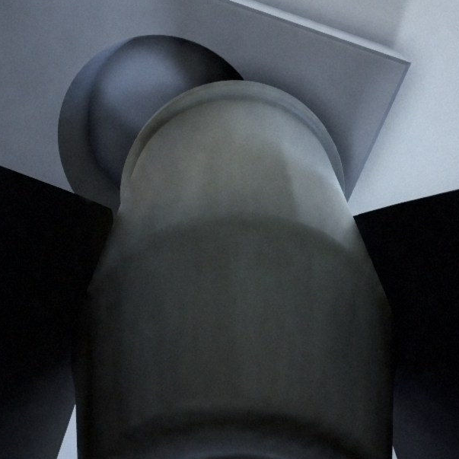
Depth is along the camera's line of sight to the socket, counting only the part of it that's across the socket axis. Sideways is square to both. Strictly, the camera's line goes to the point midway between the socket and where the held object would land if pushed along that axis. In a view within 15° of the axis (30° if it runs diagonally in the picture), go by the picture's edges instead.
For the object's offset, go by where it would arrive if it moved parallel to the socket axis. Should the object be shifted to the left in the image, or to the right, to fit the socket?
It should be shifted to the left.
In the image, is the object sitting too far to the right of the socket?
Yes
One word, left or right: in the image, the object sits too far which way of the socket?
right
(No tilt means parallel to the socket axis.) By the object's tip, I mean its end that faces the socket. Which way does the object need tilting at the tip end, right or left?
Right
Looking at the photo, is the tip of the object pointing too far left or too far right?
It's pointing too far left.
